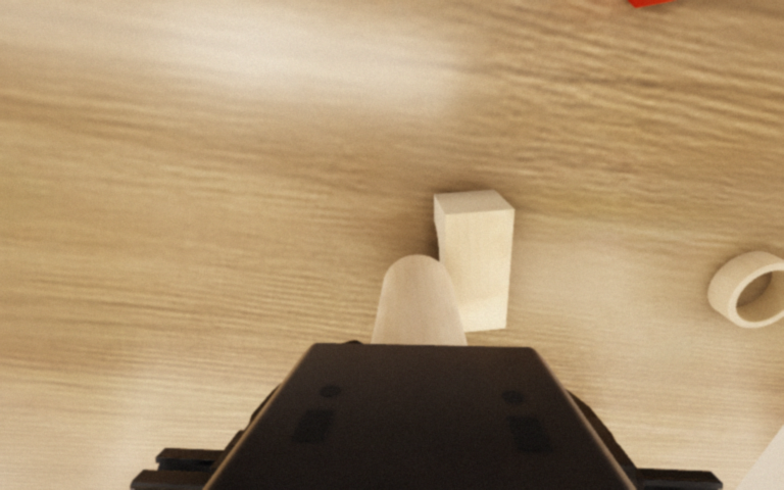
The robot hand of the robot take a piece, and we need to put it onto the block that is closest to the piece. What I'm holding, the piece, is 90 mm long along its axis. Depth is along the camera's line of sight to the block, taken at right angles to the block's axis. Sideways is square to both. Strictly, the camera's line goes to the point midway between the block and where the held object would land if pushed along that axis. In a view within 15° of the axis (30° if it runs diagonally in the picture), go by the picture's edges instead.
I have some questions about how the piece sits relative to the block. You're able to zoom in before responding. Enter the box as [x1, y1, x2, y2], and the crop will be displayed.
[250, 140, 600, 490]
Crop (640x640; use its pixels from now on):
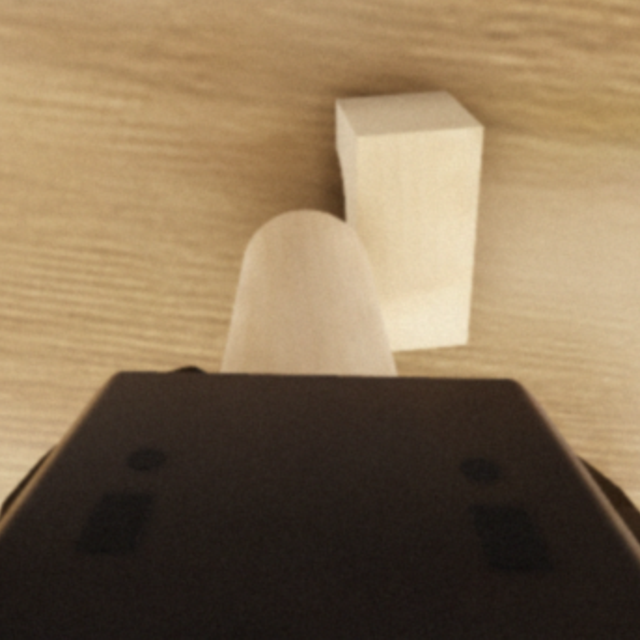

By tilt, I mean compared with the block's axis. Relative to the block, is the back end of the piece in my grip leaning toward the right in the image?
No

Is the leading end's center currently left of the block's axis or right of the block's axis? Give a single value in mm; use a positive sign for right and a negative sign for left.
-27

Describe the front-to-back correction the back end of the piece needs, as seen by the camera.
Leaning away from the camera

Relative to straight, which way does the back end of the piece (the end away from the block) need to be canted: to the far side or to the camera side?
Far side

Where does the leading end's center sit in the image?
[305, 268]

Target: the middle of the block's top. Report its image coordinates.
[416, 248]

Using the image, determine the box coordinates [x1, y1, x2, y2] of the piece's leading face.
[243, 208, 368, 325]

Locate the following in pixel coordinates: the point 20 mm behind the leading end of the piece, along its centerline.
[306, 303]

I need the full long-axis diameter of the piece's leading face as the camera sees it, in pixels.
125

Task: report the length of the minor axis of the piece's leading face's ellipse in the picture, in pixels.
116

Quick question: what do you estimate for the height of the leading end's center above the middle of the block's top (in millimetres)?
5

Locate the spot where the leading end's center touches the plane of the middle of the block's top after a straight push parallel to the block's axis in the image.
[302, 257]
